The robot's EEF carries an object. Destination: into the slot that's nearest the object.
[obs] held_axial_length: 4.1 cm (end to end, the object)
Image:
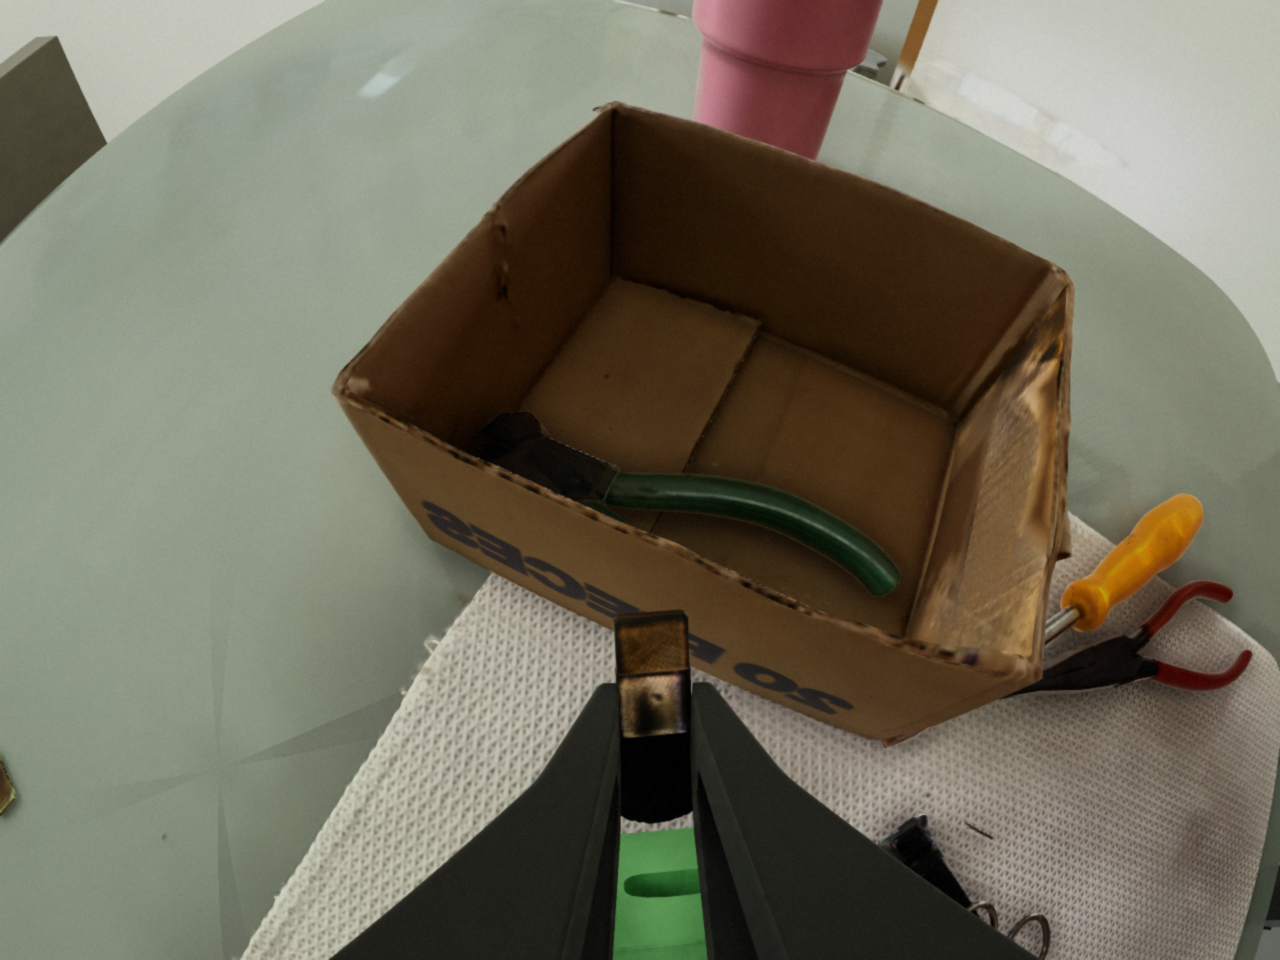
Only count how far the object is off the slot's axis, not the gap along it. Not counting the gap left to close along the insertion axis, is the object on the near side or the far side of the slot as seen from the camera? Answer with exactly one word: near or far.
near
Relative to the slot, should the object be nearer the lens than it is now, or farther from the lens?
Farther
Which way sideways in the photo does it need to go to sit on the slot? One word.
right
